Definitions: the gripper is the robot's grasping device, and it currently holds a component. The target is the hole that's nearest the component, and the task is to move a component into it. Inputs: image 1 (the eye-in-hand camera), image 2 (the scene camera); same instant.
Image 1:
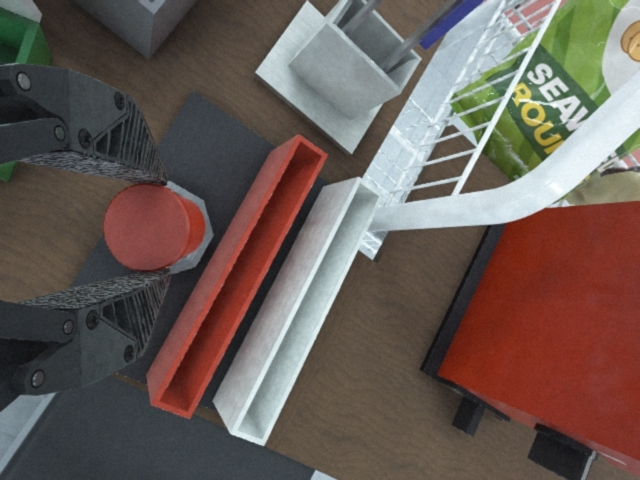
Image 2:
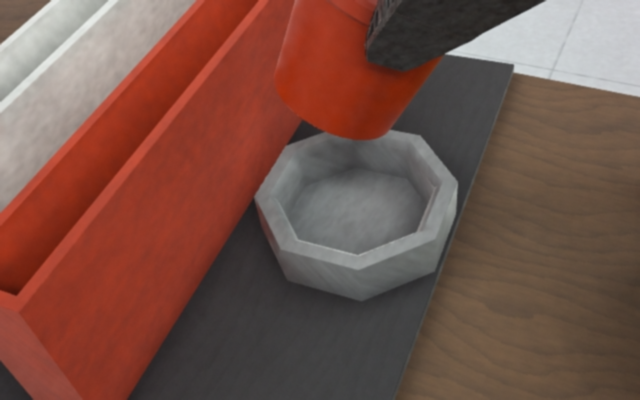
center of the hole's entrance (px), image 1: (164, 229)
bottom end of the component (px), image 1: (175, 226)
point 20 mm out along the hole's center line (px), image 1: (167, 228)
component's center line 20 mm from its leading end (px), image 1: (159, 227)
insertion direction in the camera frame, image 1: [-0.42, 0.00, 0.91]
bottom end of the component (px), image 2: (333, 98)
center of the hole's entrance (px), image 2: (354, 188)
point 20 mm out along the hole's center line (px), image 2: (349, 136)
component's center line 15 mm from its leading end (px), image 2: (358, 48)
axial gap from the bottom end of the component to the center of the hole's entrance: 3.37 cm
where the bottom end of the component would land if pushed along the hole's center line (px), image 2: (344, 191)
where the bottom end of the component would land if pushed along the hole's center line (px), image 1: (169, 228)

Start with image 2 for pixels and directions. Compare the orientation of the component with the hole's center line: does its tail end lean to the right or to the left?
right

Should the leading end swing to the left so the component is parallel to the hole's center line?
no

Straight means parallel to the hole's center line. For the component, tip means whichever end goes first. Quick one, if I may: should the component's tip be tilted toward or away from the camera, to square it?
Away

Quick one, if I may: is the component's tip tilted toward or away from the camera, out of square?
Toward

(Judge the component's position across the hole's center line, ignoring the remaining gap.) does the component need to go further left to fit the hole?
no
